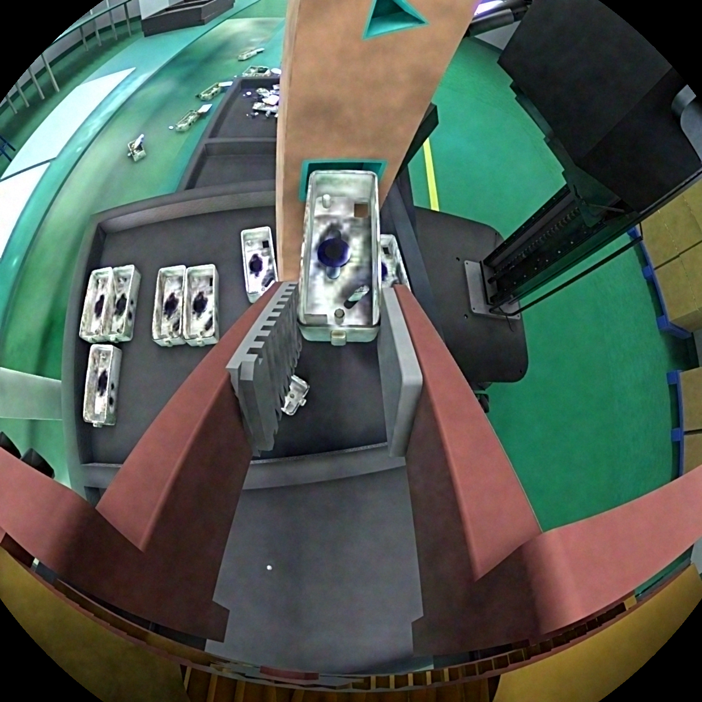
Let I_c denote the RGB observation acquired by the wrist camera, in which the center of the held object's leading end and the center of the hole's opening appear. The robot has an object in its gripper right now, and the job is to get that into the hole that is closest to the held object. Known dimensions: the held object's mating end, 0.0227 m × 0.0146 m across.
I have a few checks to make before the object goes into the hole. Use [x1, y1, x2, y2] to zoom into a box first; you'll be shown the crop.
[290, 60, 620, 390]
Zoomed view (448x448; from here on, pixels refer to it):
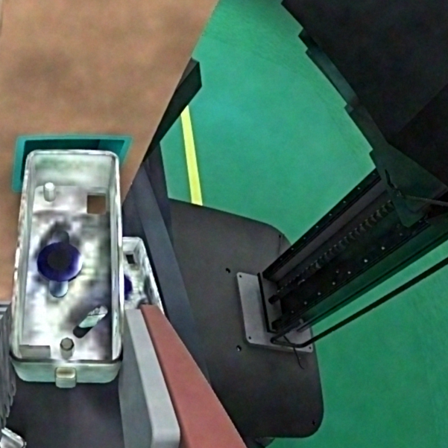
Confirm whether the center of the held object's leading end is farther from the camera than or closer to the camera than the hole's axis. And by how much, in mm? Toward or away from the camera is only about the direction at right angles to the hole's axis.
closer, 0.4 mm
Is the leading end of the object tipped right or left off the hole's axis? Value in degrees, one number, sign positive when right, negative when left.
+14
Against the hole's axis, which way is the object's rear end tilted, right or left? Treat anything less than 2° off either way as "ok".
left
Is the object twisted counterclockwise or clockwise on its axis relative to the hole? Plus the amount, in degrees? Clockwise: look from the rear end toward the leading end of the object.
counterclockwise, 10°
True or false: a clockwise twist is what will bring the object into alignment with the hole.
True
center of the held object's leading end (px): (72, 165)
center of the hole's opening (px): (70, 163)
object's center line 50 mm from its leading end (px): (67, 339)
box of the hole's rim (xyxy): [19, 140, 125, 188]
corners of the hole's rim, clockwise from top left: (24, 140), (125, 140), (107, 184), (19, 188)
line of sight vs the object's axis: 45°
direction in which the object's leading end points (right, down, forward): [0.01, -0.98, 0.21]
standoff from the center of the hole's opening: 1.4 mm
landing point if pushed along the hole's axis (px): (71, 162)
